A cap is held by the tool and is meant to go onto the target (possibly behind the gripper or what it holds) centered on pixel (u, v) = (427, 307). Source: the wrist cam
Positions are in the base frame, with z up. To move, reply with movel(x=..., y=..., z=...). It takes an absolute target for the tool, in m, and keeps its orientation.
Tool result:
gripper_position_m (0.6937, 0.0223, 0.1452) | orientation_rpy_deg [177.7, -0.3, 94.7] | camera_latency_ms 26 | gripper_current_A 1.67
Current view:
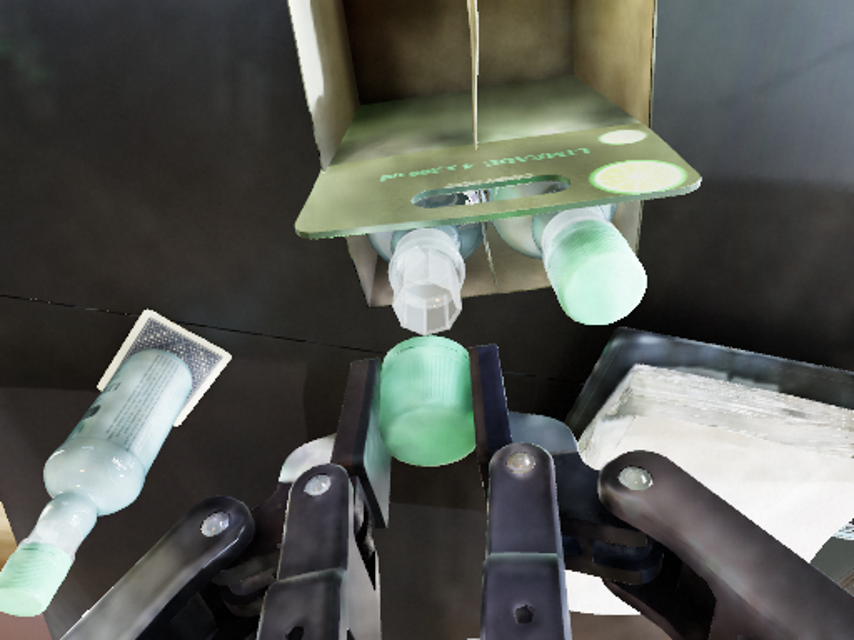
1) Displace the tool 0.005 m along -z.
movel(x=0.6937, y=0.0223, z=0.1402)

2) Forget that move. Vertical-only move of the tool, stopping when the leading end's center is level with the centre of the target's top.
movel(x=0.6937, y=0.0223, z=0.1227)
